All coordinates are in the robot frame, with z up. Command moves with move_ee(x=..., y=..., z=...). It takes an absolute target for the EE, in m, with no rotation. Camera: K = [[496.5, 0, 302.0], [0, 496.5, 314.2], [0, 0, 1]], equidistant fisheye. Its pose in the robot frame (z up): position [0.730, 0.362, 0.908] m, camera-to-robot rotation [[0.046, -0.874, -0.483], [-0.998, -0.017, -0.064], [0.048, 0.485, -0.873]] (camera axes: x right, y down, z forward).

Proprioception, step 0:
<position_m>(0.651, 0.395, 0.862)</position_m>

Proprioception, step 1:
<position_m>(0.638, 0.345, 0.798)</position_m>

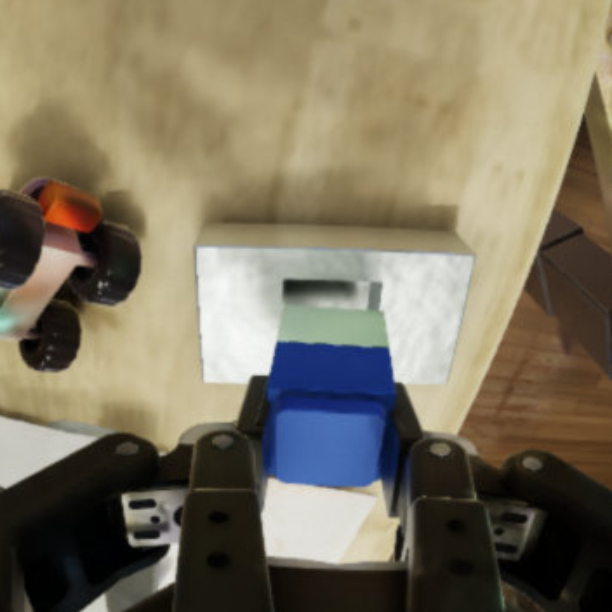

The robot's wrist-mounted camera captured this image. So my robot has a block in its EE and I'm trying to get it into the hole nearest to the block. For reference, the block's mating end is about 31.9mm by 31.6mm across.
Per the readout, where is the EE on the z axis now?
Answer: 0.798 m
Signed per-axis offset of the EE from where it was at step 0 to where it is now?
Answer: (-0.013, -0.050, -0.064)
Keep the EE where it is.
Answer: move_ee(x=0.638, y=0.345, z=0.798)
